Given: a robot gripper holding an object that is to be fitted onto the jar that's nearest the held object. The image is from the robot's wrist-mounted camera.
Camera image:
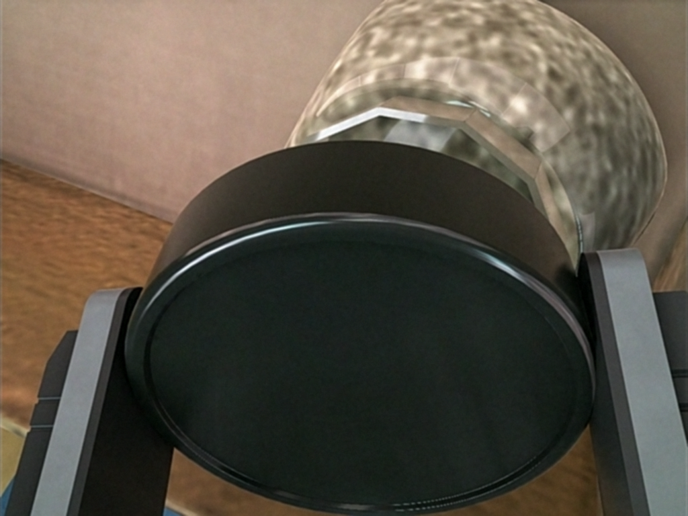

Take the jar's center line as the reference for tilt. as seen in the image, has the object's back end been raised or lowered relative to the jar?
it's been lowered.

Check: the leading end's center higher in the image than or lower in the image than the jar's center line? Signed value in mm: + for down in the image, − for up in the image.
0

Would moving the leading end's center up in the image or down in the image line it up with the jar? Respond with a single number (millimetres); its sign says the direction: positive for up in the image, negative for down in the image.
0

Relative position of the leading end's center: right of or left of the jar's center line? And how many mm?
Right, 1 mm

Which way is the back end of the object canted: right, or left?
It's canted right.
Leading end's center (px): (363, 317)
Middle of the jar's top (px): (399, 263)
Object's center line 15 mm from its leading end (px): (356, 394)
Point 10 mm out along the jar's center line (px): (384, 284)
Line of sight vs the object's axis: 47 deg
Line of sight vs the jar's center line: 27 deg
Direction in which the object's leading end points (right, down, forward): [0.08, -0.66, 0.75]
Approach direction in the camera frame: [0.35, -0.36, 0.86]
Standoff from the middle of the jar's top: 23 mm
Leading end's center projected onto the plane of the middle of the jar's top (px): (402, 263)
